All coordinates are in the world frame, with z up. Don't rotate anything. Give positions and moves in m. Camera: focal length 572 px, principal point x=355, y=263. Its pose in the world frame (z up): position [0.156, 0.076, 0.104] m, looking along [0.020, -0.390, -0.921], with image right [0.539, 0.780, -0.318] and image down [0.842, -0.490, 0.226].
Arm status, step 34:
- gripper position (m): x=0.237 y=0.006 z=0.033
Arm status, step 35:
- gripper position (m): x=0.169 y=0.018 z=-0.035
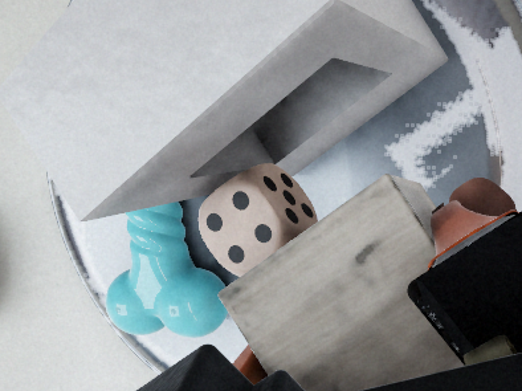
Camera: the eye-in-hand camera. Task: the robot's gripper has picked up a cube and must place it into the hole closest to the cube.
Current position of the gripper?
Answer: x=0.169 y=0.018 z=-0.035
